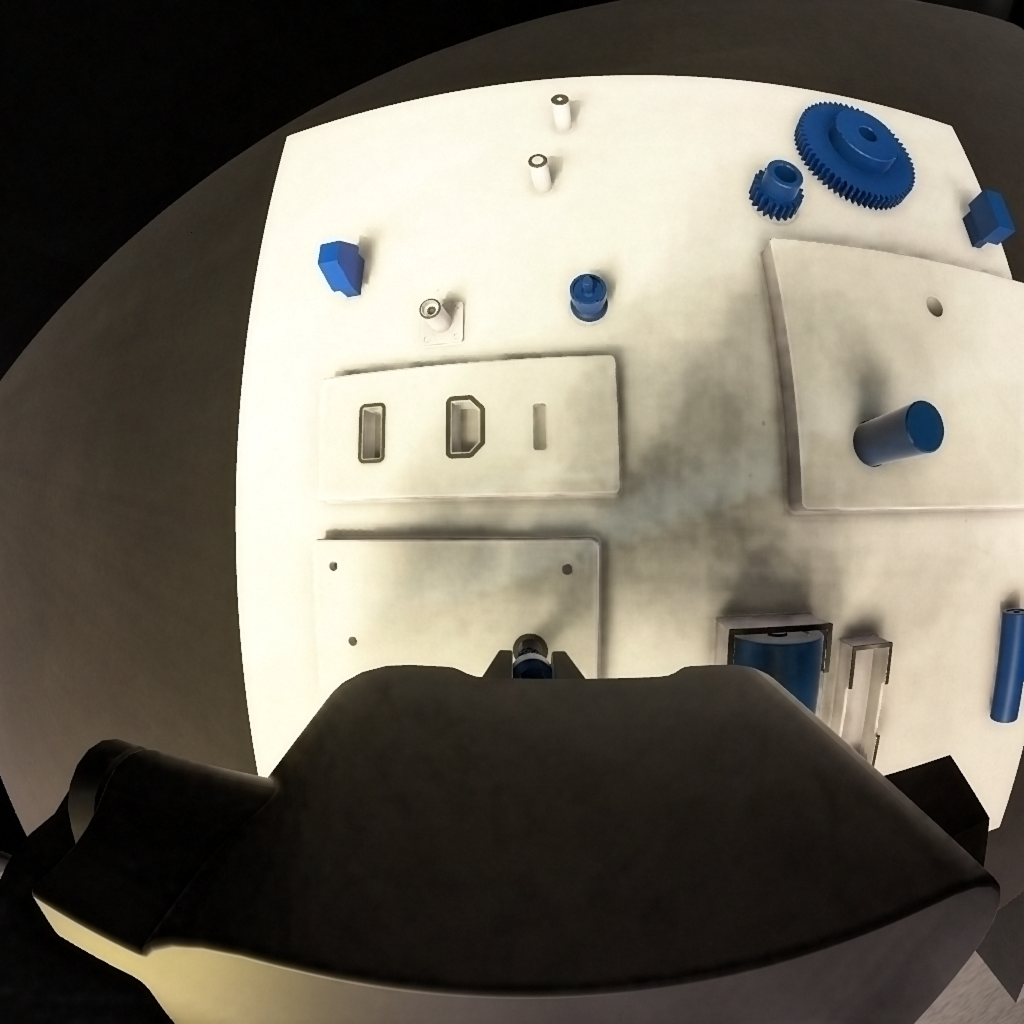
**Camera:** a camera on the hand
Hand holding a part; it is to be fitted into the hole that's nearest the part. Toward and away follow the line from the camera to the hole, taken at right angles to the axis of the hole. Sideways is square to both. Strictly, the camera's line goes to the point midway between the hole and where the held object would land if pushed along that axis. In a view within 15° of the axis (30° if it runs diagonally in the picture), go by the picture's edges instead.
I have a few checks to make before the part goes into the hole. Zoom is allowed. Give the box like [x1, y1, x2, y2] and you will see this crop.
[460, 610, 560, 710]
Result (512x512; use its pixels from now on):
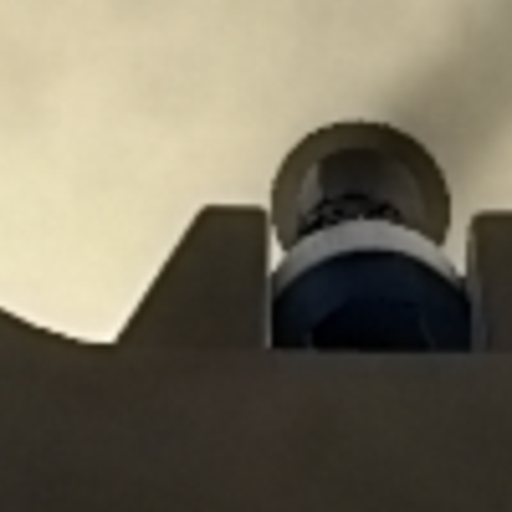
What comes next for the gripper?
Swing the part's tail end 8° to the left and 7° further from the camera, pivoting on its leading end. Shift the part 1 mm to the left and 1 mm nearer to the camera. Then push it straight in.
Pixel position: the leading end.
(353, 248)
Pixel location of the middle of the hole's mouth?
(359, 208)
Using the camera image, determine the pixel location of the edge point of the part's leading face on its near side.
(381, 195)
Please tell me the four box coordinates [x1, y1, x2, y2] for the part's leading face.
[292, 189, 413, 305]
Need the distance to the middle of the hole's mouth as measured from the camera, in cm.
18.2 cm
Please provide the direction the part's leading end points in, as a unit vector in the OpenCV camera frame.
[0.00, 0.07, 1.00]
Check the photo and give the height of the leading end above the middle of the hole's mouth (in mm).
5 mm
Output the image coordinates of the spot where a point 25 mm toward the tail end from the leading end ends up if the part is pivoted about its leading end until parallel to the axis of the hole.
(293, 356)
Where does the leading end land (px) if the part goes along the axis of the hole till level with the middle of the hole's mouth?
(362, 230)
